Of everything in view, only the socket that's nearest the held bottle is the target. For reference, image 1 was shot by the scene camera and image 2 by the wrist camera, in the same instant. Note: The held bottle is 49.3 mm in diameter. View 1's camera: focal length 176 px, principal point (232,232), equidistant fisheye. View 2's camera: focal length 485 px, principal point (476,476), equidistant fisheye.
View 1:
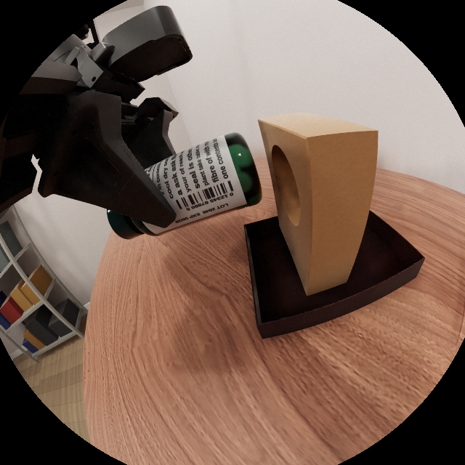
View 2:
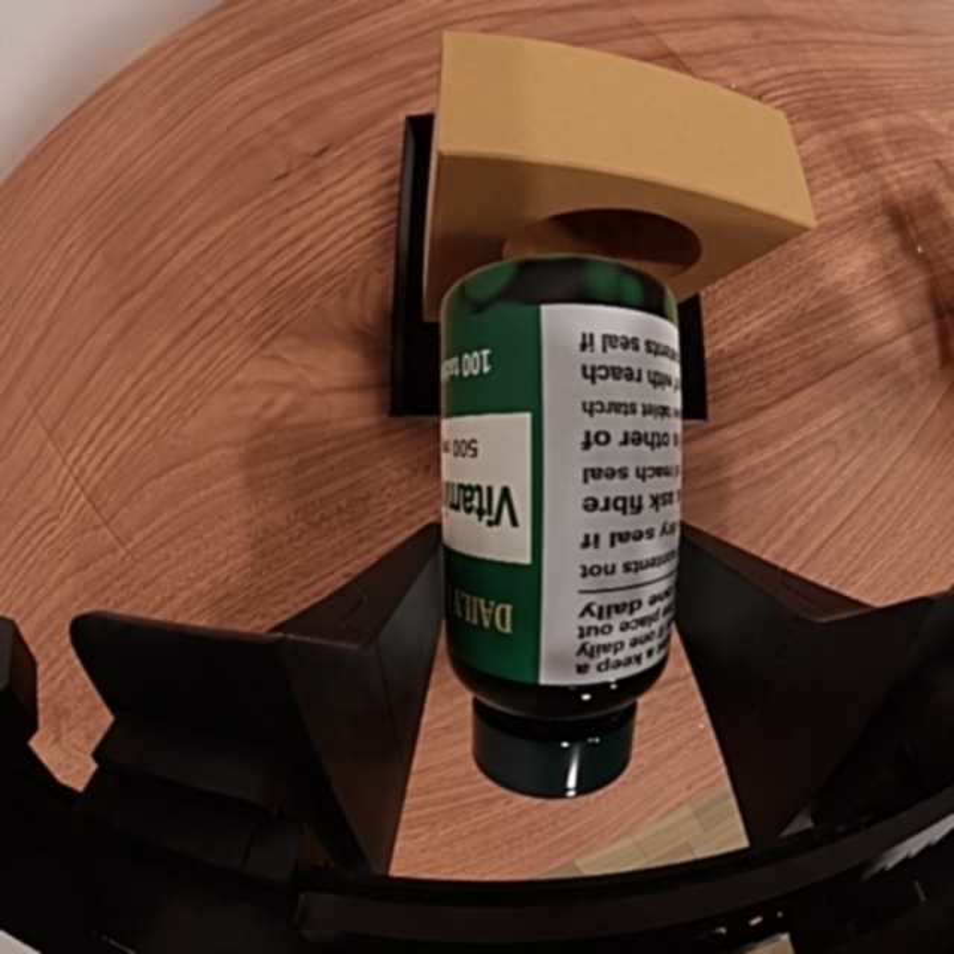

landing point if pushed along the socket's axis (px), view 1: (274,160)

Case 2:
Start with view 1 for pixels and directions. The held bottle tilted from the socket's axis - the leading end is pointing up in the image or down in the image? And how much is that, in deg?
up, 2 degrees

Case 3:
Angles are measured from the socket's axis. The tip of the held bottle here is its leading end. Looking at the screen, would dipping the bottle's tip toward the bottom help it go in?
Yes
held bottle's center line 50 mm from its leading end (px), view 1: (182,190)
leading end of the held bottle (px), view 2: (557,289)

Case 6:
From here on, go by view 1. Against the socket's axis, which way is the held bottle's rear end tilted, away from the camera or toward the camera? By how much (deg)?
0 degrees

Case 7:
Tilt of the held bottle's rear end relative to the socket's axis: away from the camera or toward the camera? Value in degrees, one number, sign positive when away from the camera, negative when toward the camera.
0
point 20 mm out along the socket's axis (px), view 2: (607,331)
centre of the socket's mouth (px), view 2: (602,256)
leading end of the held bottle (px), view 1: (252,165)
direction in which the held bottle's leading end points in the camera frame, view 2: [-0.01, -1.00, -0.06]
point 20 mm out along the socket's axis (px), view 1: (253,193)
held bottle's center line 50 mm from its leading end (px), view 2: (561,525)
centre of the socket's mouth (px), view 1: (284,185)

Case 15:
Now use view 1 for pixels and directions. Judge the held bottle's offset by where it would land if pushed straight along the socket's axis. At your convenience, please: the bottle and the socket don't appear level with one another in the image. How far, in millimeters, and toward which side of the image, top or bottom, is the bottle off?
Toward the top, 16.9 mm

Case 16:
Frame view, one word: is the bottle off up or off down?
up

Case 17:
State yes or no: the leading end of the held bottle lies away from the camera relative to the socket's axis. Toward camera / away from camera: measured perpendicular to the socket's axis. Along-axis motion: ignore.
yes

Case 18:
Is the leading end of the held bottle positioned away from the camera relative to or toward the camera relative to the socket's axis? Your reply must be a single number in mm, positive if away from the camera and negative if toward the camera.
9.7
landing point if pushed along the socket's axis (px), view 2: (554,229)

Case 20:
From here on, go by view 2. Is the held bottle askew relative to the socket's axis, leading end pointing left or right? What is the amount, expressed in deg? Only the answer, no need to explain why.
0 degrees

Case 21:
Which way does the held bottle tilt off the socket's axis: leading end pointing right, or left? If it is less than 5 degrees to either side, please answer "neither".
neither

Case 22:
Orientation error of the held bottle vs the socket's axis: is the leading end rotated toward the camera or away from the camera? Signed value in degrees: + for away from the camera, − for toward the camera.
-2

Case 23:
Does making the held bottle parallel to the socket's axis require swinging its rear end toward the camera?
yes

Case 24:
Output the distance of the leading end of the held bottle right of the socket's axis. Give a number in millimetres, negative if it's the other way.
-10.8
